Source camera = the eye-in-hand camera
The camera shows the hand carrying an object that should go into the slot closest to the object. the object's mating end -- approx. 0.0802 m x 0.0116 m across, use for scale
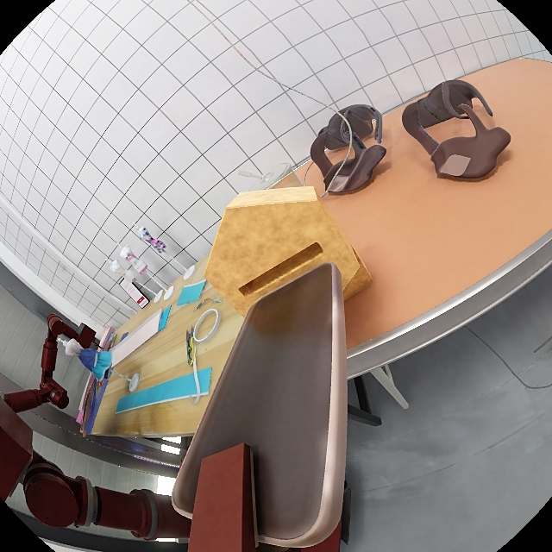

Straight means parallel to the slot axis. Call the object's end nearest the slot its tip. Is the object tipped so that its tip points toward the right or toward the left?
Its tip points toward the right.

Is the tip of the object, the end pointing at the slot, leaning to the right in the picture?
Yes

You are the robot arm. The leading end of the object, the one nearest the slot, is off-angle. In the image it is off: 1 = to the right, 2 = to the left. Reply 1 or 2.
1

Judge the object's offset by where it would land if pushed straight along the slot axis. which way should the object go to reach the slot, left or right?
left

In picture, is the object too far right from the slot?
Yes

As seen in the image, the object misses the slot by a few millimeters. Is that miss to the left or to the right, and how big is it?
To the right, 12.5 mm

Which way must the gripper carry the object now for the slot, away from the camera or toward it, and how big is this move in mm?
Toward the camera, 2.8 mm.

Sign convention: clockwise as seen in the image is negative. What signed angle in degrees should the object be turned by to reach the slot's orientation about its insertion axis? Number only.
-2
